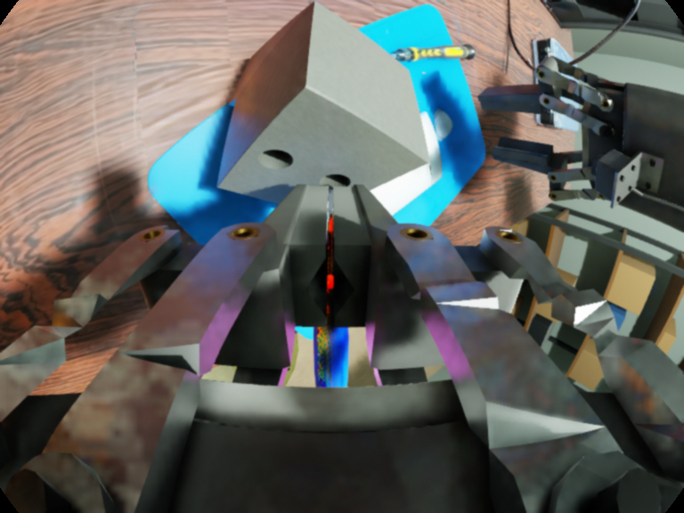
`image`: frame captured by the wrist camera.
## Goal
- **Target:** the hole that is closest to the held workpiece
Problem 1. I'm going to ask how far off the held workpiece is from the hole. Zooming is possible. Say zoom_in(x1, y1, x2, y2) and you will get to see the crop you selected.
zoom_in(240, 150, 420, 330)
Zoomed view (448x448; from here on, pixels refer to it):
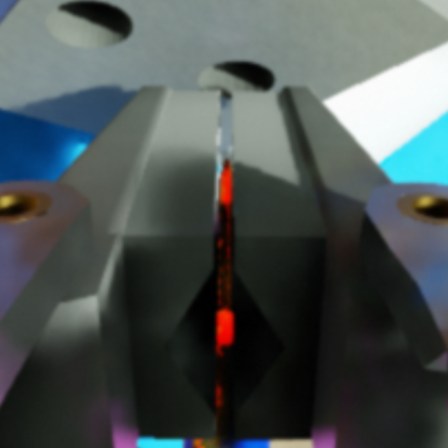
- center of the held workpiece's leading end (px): (226, 160)
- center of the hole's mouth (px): (236, 80)
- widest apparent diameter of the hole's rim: 77 px
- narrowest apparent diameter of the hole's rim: 38 px
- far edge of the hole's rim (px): (236, 98)
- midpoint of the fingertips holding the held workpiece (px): (225, 162)
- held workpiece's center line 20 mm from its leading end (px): (226, 265)
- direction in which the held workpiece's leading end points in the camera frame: [-0.02, -0.85, 0.53]
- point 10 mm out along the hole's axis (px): (237, 133)
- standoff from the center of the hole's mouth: 14.6 mm
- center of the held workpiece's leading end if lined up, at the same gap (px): (237, 159)
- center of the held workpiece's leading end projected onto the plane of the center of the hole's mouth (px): (226, 82)
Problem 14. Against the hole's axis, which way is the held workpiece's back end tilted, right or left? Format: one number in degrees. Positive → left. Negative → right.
0
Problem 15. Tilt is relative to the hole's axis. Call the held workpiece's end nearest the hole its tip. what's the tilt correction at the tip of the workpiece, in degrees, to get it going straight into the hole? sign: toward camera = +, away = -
+17°
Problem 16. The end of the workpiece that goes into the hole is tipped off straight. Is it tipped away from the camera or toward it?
away
